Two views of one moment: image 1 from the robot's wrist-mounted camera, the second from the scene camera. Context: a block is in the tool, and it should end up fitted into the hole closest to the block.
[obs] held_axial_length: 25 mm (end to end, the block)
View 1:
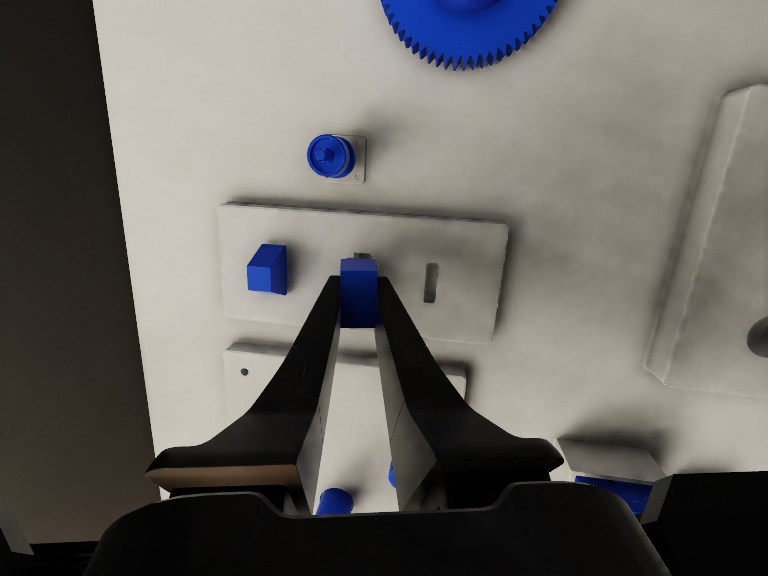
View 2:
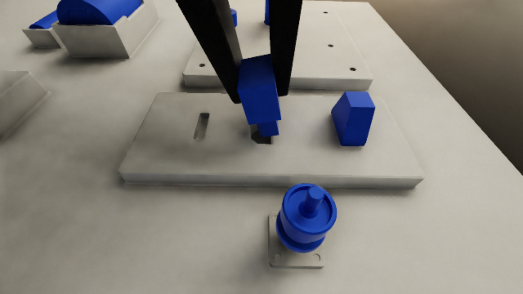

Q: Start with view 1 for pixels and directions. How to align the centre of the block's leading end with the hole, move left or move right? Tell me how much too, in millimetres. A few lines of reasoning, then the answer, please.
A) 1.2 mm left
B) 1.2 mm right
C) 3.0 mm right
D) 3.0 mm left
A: Leading end at (356, 277), hole at (365, 275)
Gap along the axis ≈ 2.7 mm
Pushed straight in, it lands at (357, 276)
Its miss has a component of 7.3 px left
Scale that way ≈ 2.41 px/mm
Offset = 7.3 / 2.41 = 3.0 mm
Answer: C
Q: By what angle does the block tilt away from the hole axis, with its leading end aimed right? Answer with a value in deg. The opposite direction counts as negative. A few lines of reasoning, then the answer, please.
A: Leading end at (356, 277)
20 mm back along its center line: (358, 294)
If it were straight, that would be at (345, 292)
The difference has a component of 12.1 px right
At about 2.78 px/mm, that's 12.1 / 2.78 = 4.4 mm
Its rear end leans asin(4.4 / 20) = 13° that way, so its leading end points left
Answer: -13
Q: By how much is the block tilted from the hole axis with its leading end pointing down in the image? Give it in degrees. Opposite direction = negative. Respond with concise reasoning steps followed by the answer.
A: Leading end at (356, 277)
20 mm back along its center line: (358, 294)
If it were straight, that would be at (345, 292)
The difference has a component of 2.7 px down in the image
At about 2.7 px/mm, that's 2.7 / 2.7 = 1.0 mm
Its rear end leans asin(1.0 / 20) = 3° that way, so its leading end points up in the image
Answer: -3
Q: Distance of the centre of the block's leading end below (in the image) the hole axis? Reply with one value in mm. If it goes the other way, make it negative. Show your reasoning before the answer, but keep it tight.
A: Leading end at (356, 277), hole at (365, 275)
Gap along the axis ≈ 2.7 mm
Pushed straight in, it lands at (357, 276)
Its miss has a component of 0.7 px down in the image
Scale that way ≈ 2.37 px/mm
Offset = 0.7 / 2.37 = 0.3 mm
Answer: 0.3
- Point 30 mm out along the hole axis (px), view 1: (349, 298)
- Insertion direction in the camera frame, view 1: [0.13, -0.28, 0.95]
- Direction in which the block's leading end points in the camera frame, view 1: [-0.09, -0.33, 0.94]
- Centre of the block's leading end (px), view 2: (268, 122)
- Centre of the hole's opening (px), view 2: (261, 127)
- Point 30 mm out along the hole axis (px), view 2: (263, 65)
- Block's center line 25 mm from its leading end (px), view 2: (256, 71)
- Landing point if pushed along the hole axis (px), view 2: (268, 127)
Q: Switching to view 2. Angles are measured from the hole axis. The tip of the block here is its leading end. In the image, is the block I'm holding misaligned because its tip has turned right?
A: Yes
